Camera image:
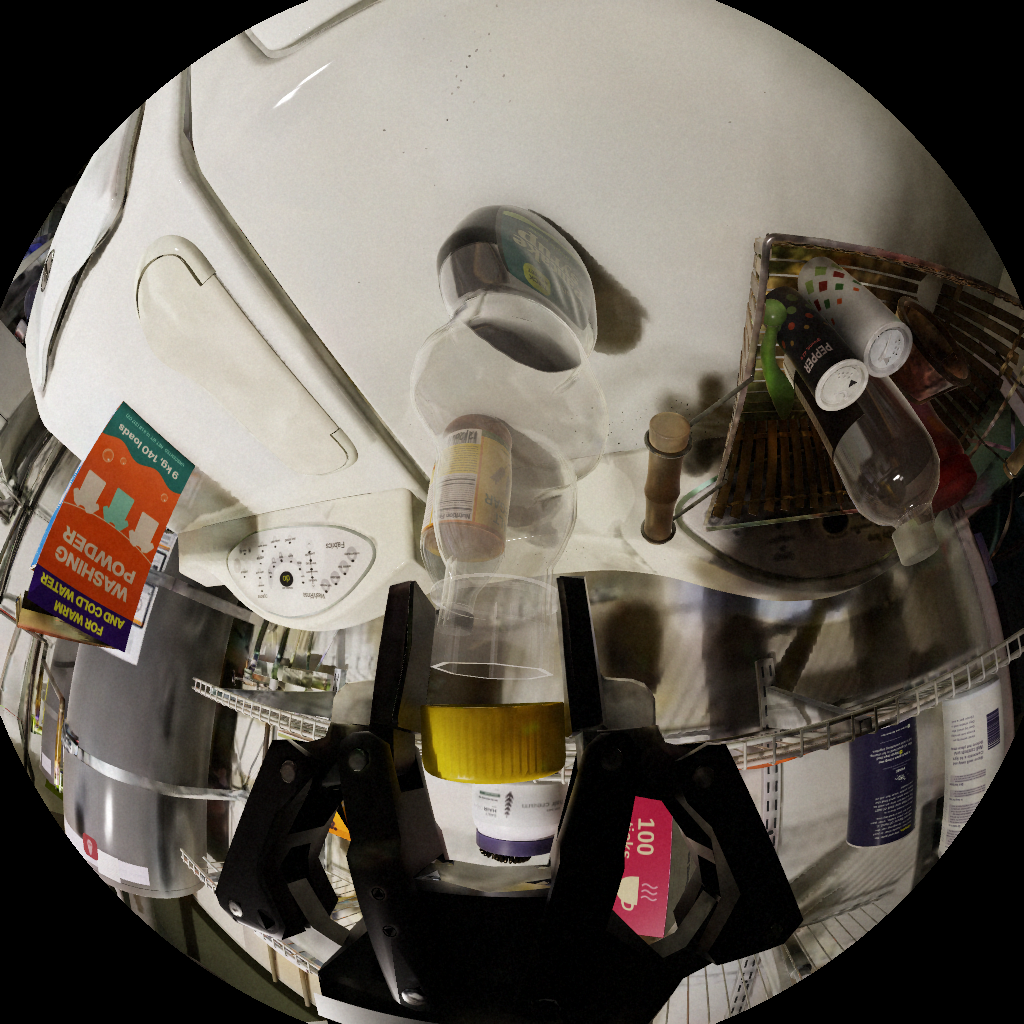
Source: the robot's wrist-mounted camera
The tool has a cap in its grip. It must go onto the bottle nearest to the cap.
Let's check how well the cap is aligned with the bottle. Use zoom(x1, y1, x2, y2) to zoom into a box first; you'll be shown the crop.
zoom(410, 560, 640, 790)
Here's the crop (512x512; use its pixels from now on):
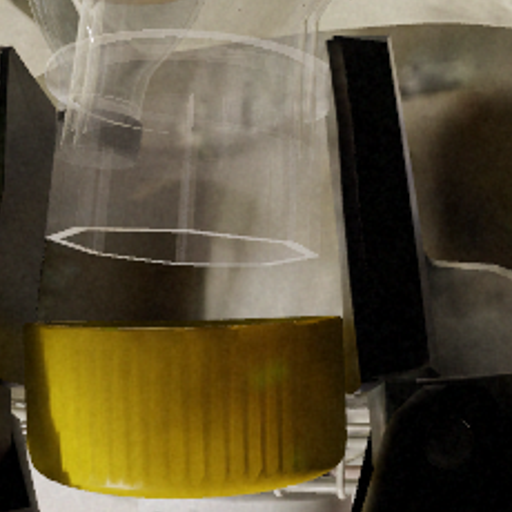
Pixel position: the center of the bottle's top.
(182, 250)
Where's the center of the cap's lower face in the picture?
(182, 323)
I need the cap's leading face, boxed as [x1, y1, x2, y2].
[23, 315, 341, 328]
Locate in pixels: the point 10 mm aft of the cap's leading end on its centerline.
(186, 410)
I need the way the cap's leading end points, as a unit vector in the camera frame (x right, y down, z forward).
[-0.04, -0.88, 0.46]
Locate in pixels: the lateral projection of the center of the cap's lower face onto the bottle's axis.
(177, 321)
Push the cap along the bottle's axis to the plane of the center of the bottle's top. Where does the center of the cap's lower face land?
(187, 256)
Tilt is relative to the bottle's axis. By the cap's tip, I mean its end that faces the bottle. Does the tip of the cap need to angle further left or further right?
Further right
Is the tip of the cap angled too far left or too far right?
Too far left
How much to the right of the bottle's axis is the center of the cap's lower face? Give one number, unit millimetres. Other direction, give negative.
0.5
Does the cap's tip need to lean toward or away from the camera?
It needs to lean away from the camera.
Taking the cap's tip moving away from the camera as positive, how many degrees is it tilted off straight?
-3.4°
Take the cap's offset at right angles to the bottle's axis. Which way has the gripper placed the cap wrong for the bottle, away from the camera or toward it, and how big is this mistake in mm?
Away from the camera, 4.8 mm.
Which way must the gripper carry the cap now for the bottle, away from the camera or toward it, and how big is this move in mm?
Toward the camera, 4.8 mm.
